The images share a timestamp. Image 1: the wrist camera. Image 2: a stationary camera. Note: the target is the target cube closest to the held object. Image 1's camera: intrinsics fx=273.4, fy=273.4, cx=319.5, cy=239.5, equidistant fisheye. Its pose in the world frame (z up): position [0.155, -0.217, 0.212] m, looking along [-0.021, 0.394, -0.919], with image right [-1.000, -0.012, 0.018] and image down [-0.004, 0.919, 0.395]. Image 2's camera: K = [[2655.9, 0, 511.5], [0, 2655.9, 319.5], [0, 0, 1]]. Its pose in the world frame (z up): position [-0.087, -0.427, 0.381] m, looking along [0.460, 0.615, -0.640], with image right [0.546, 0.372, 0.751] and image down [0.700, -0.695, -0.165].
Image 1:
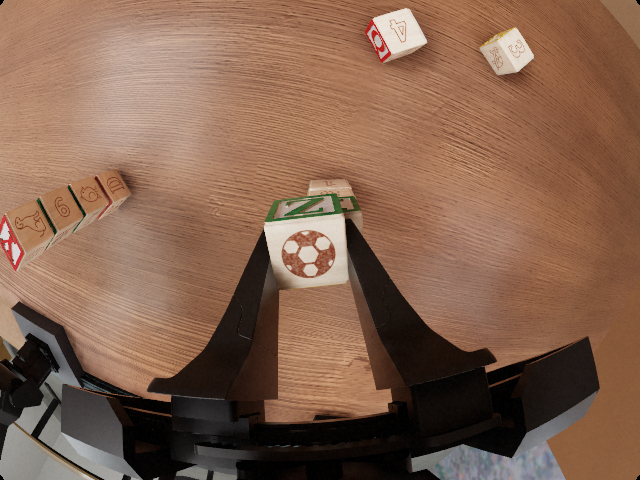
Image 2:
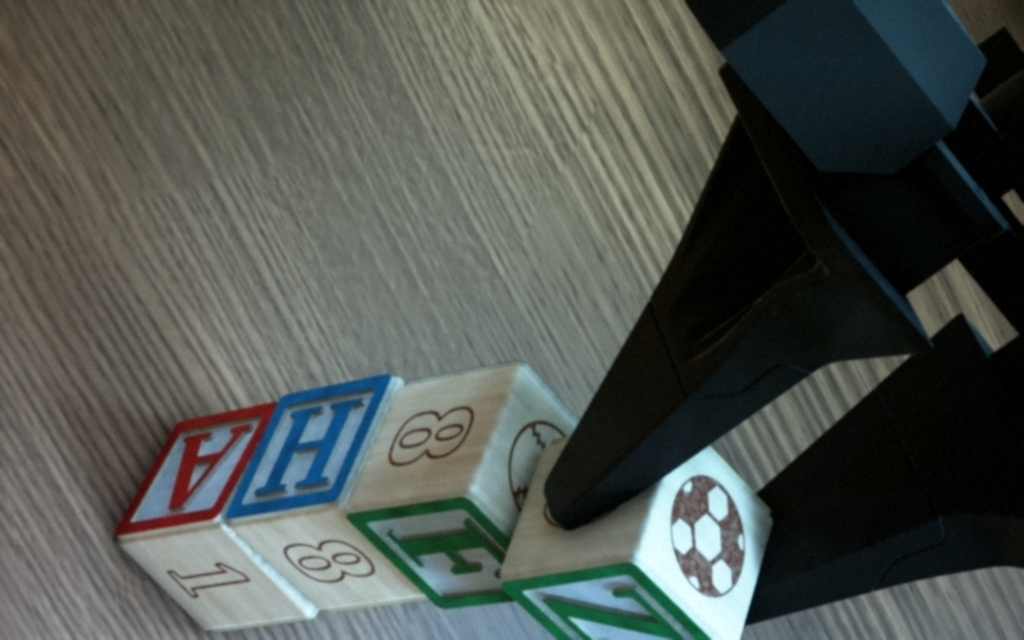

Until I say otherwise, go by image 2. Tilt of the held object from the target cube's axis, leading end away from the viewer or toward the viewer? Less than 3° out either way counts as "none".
none

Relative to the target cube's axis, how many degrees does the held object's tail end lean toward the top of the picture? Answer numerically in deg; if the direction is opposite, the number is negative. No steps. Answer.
1

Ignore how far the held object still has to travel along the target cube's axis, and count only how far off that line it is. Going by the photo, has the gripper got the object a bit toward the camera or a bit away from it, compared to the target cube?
A bit away from the camera, 2 mm.

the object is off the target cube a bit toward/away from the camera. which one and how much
away, 2 mm

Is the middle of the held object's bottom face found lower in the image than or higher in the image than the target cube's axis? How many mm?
15 mm lower

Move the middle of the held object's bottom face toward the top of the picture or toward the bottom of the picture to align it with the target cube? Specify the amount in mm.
15 mm up

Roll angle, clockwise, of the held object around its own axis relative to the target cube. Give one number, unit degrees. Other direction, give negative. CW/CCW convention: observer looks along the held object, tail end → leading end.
-1

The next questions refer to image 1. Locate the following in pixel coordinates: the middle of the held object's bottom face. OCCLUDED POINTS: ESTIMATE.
(309,226)

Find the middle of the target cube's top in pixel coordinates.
(333,241)

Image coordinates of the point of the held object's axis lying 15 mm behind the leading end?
(308,239)

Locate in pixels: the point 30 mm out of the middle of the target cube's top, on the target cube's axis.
(338,272)

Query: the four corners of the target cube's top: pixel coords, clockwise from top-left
(300,215), (362,210), (364,265), (306,270)

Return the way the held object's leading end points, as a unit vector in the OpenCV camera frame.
[-0.02, -0.41, 0.91]

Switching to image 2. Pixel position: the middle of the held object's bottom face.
(570,558)

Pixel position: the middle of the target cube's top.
(546,476)

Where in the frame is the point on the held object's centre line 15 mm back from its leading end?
(638,547)

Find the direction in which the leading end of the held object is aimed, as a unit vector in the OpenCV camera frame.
[-0.75, 0.18, 0.63]

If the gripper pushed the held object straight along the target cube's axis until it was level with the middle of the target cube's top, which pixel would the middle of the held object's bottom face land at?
(565,559)

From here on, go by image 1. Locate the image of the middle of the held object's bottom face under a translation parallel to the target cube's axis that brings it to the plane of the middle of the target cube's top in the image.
(309,225)
